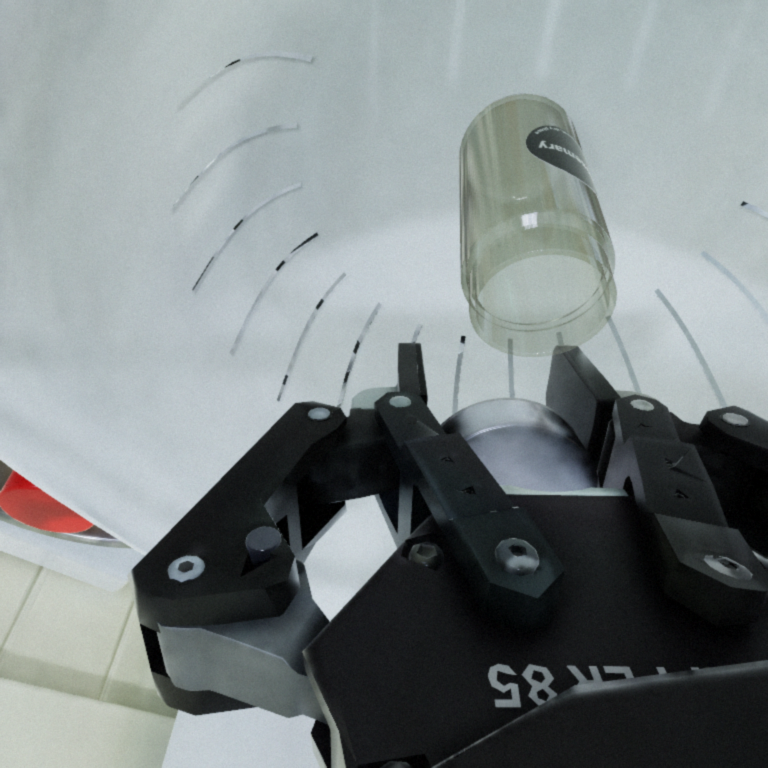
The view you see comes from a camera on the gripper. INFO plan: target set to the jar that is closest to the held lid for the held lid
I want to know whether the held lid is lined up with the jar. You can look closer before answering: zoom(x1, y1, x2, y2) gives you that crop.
zoom(290, 170, 700, 580)
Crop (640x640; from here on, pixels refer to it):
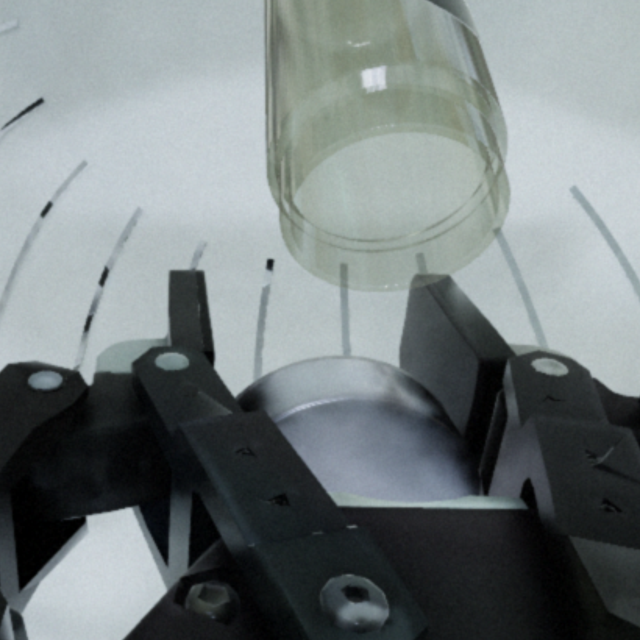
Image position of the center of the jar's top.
(392, 217)
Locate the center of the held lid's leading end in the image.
(327, 468)
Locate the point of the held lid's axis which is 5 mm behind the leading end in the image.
(333, 485)
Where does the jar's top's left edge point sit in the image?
(279, 231)
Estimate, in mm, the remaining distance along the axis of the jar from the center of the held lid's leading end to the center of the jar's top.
33.6 mm
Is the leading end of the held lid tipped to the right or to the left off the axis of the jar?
left
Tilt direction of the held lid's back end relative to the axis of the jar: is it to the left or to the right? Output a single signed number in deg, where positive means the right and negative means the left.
11
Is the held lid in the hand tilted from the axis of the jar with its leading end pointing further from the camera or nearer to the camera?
further
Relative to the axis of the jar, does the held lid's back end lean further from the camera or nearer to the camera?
nearer
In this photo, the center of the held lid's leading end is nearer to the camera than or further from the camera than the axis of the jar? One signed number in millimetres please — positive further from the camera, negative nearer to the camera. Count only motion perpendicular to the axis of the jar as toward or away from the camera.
26.3
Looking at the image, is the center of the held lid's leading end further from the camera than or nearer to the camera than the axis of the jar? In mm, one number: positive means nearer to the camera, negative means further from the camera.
-26.3
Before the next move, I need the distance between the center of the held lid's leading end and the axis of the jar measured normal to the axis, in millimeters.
30.4
